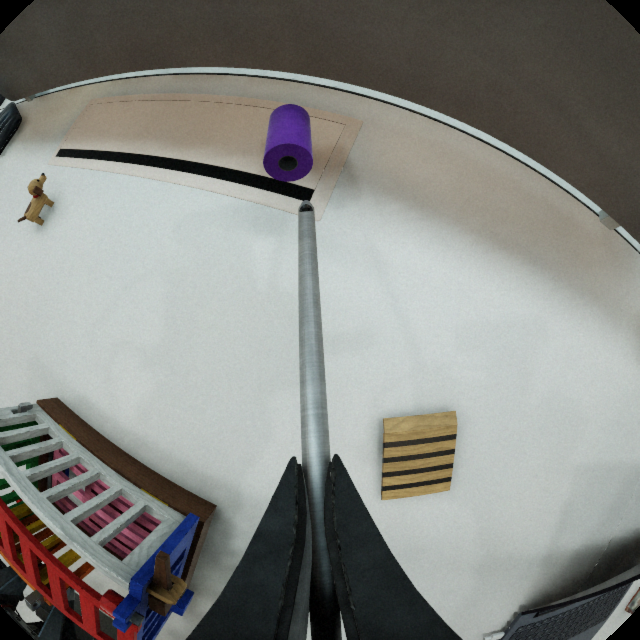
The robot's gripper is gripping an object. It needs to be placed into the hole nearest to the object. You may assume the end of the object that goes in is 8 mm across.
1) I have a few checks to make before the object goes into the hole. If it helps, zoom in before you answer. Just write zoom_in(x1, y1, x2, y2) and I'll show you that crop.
zoom_in(260, 130, 380, 250)
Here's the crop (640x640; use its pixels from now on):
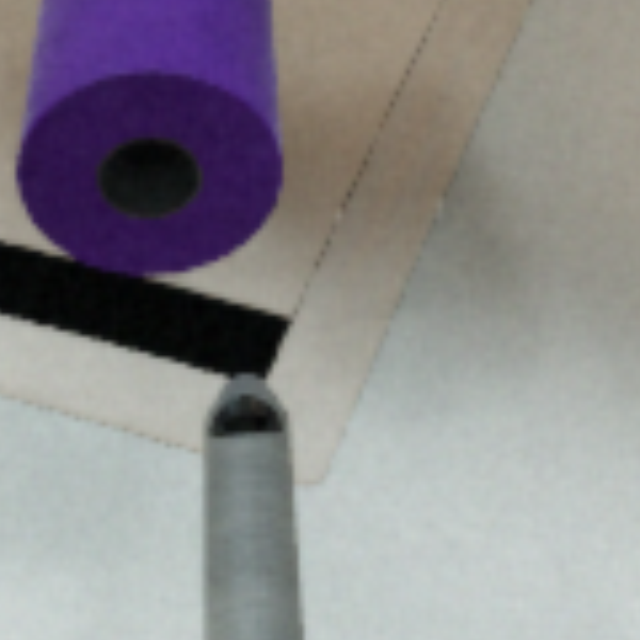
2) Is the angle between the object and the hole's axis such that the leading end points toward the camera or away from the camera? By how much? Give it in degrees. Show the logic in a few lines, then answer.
If it were straight, the object would be seen about 43° from end-on
It's seen about 33° from end-on
Its tail end leans 43 - 33 = 10° toward the camera, so its leading end points away from the camera
Answer: Away, 10 degrees
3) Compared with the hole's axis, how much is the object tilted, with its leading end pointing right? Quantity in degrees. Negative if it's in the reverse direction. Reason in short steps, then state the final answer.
Leading end at [246, 391]
30 mm back along its center line: [252, 587]
If it were straight, that would be at [255, 633]
The difference has a component of 4.7 px left
At about 11.97 px/mm, that's 4.7 / 11.97 = 0.4 mm
Its tail end leans asin(0.4 / 30) = 1° that way, so its leading end points right
Answer: 1
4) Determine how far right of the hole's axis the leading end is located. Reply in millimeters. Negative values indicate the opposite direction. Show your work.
Leading end at [246, 391], hole at [149, 178]
Gap along the axis ≈ 34.5 mm
Pushed straight in, it lands at [238, 185]
Its miss has a component of 88.9 px right
Scale that way ≈ 9.11 px/mm
Offset = 88.9 / 9.11 = 9.8 mm
Answer: 9.8
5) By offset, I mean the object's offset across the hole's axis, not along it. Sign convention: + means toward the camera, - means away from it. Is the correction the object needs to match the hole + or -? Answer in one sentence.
The correction is +.
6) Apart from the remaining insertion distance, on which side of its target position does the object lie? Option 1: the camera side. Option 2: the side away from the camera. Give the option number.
2
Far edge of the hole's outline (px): [150, 215]
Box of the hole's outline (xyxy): [101, 140, 197, 214]
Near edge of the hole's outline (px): [148, 140]
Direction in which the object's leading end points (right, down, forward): [-0.05, -0.82, 0.57]
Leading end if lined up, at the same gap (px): [143, 385]
